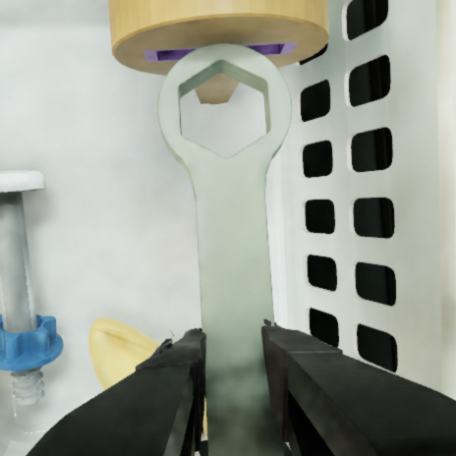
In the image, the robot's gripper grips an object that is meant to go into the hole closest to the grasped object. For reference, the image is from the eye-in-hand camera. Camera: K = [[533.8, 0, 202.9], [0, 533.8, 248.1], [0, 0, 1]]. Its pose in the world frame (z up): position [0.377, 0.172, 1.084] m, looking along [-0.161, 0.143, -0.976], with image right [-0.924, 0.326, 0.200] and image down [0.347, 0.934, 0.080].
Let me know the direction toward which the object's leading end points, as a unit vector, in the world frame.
[-0.31, -0.93, -0.18]

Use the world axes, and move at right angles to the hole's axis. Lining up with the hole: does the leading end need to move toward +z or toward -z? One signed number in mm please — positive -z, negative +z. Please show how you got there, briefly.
Move to the right ≈ -0.3 mm, along [-0.93, 0.27, 0.24]
Move further from the camera ≈ 12.6 mm, along [-0.23, 0.07, -0.97]
z: -0.3 × 0.24 + 12.6 × -0.97 = -12.3 mm
Final answer: 12.3

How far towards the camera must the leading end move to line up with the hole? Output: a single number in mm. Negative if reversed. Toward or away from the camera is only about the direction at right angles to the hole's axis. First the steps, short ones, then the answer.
Leading end at [220, 50], hole at [219, 52]
Gap along the axis ≈ 2.8 mm
Pushed straight in, it lands at [220, 40]
Its miss has a component of 12.0 px nearer to the camera
Scale that way ≈ 0.95 px/mm
Offset = 12.0 / 0.95 = 12.6 mm
Final answer: -12.6

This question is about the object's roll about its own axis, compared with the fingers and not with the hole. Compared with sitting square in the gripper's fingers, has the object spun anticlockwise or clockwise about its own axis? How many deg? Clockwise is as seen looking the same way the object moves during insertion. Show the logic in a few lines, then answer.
Across its leading end, its midline runs from [194, 51] to [246, 49]
Square in the fingers, that would run from [194, 52] to [246, 49]
So it's rolled about 0°
Final answer: 0°

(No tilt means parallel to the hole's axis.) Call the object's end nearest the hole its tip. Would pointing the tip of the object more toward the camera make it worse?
No

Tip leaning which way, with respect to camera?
Away from the camera.
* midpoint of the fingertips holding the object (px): [237, 336]
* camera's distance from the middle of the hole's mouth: 17.5 cm
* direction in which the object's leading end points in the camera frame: [-0.05, -0.99, 0.09]
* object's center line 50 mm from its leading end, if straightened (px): [229, 226]
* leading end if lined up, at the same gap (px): [220, 62]
